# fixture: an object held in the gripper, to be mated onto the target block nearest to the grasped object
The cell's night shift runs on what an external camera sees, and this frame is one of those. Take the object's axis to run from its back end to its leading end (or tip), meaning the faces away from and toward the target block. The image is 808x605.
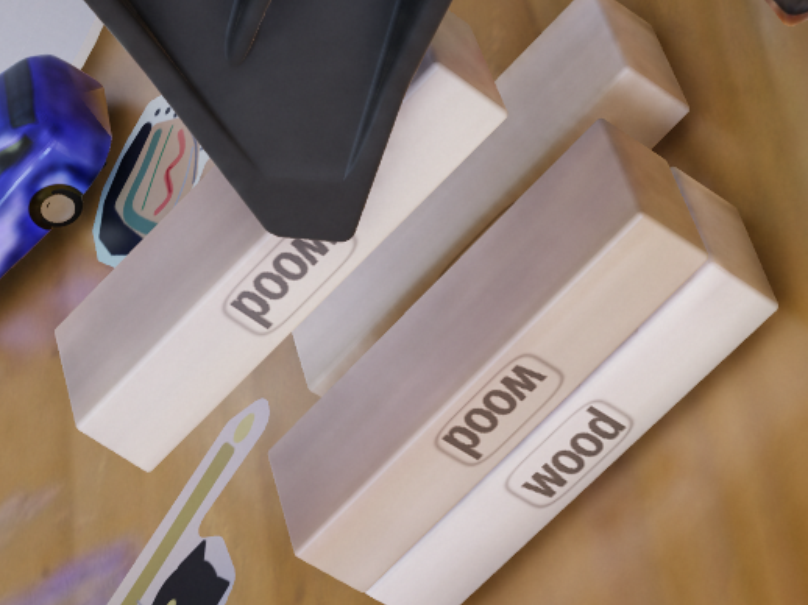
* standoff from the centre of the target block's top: 27.0 mm
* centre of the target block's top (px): (445, 336)
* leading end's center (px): (310, 251)
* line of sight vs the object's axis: 60.0°
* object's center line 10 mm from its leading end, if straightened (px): (258, 219)

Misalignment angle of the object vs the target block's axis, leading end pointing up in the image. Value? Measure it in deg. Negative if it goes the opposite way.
-2.4

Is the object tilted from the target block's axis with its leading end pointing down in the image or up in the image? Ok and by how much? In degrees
down, 2.4°
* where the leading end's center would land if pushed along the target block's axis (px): (446, 334)
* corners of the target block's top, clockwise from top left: (600, 110), (644, 212), (291, 560), (262, 451)

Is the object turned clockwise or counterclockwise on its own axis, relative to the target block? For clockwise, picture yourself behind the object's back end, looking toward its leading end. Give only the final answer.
counterclockwise

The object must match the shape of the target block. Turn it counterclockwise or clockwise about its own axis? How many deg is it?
clockwise, 2.0°
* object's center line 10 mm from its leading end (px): (259, 216)
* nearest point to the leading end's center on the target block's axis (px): (308, 253)
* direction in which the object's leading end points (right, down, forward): [0.72, 0.49, 0.49]
